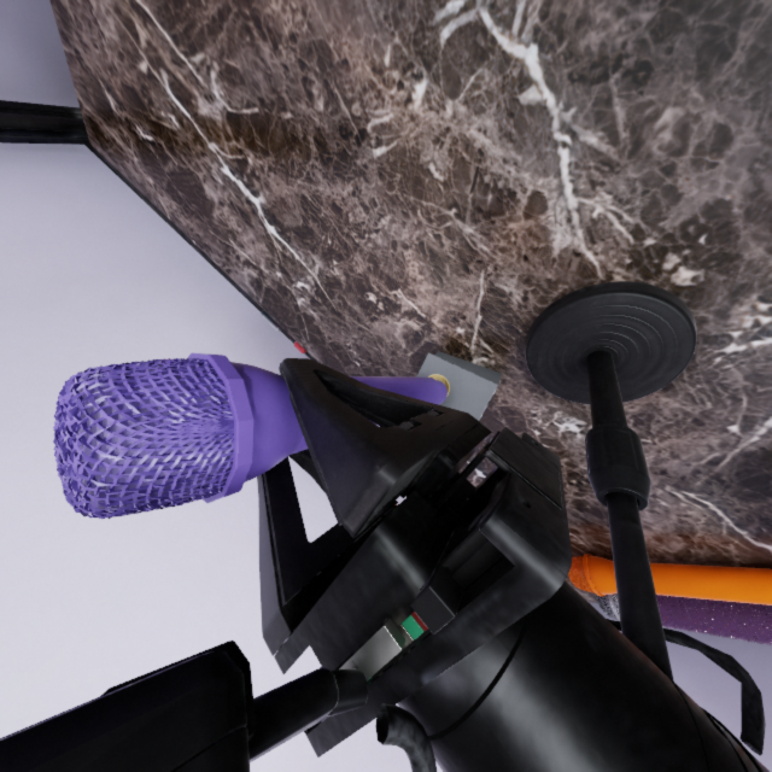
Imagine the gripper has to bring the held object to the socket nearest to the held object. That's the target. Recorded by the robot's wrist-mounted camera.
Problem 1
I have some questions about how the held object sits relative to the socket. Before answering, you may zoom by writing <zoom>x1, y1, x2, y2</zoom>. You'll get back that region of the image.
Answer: <zoom>360, 320, 490, 450</zoom>
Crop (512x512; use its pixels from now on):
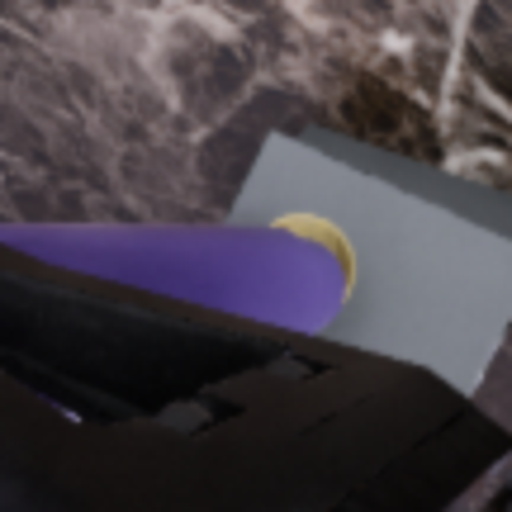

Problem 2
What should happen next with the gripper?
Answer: Swing the held object's back end 10.7° right and 5.8° toward the top of the picture, pivoting on its leading end. Move the held object 0.17 cm left and 0.46 cm toward the top of the picture. Then guide it straight in.

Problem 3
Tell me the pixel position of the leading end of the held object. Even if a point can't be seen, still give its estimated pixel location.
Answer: (300, 285)

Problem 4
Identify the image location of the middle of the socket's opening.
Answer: (299, 269)

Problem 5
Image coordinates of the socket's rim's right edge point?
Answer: (350, 268)

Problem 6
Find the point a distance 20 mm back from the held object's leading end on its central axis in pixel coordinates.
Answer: (267, 290)

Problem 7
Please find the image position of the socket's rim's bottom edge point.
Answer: (300, 320)

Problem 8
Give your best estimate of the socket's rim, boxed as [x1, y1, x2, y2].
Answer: [250, 219, 350, 320]

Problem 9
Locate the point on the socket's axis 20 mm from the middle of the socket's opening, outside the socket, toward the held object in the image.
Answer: (282, 264)

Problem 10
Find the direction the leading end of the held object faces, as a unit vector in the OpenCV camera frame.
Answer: [0.55, -0.04, 0.83]

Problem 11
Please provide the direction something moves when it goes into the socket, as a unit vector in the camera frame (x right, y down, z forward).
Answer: [0.39, 0.07, 0.92]

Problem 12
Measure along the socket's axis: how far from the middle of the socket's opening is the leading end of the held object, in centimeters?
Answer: Unclear from nearly end-on: roughly 0.30 to 3.10 cm. A side view would settle it.

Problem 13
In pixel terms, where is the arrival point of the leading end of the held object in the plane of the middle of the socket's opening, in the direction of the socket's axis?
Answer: (306, 286)

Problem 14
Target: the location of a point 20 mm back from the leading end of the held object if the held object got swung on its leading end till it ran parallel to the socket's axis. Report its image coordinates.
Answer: (282, 281)
